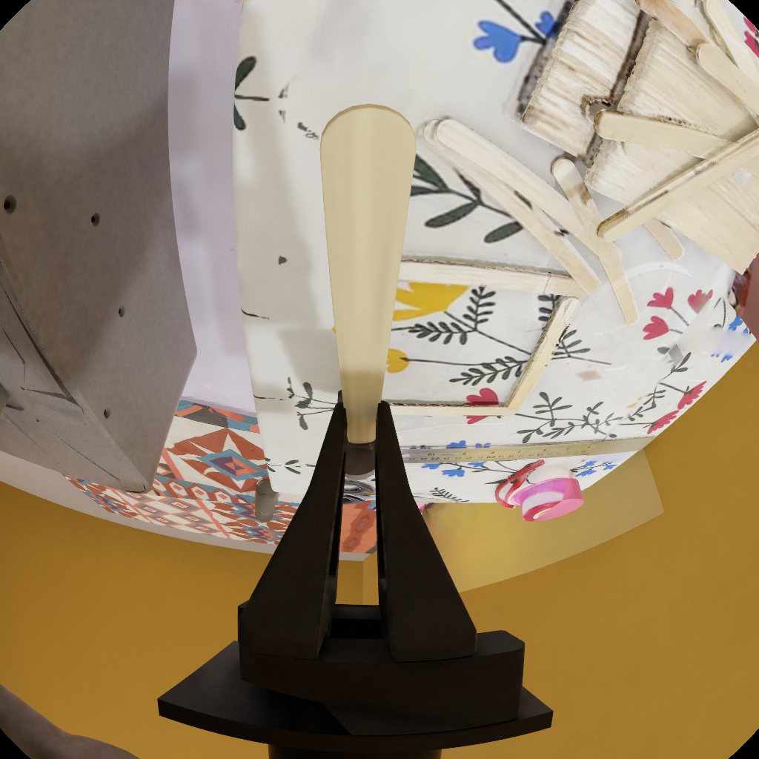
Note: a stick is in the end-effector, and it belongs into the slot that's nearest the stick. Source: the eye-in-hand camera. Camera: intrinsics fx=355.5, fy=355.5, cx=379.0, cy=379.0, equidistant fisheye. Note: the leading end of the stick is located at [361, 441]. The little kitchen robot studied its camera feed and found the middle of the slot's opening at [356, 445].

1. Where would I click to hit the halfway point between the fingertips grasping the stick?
[362, 406]
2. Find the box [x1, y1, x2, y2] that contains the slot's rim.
[341, 442, 370, 448]
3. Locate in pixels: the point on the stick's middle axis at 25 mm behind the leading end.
[361, 424]
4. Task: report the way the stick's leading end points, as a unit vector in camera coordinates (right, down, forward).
[-0.05, 0.43, 0.90]
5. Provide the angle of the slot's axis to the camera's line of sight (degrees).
8.2
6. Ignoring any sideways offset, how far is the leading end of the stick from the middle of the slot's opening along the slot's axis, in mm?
Can't tell exactly when looking along the axis: probably 0 to 9 mm. A look from the side would settle it.
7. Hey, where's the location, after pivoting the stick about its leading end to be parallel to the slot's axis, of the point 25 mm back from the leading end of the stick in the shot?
[361, 431]
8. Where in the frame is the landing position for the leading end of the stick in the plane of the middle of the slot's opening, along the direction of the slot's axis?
[361, 442]
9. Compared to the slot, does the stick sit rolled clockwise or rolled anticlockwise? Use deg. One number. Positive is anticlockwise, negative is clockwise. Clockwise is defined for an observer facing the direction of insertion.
6.5
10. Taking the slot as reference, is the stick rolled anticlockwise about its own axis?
yes
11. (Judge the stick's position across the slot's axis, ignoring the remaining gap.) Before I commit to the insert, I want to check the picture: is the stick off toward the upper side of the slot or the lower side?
It's off toward the upper side in the picture.
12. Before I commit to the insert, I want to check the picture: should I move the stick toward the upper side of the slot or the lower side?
Move it toward the lower side in the picture.
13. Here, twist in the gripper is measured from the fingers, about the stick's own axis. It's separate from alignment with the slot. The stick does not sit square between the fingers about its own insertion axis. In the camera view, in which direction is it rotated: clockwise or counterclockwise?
Counterclockwise
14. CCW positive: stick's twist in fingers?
+5.7°
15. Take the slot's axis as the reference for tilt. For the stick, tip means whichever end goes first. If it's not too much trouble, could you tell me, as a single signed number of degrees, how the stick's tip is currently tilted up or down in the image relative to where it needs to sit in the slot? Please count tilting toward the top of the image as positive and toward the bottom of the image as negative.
-6.7°
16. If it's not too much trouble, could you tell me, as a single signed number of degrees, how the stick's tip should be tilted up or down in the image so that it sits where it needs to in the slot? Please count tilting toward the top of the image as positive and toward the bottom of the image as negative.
+6.7°
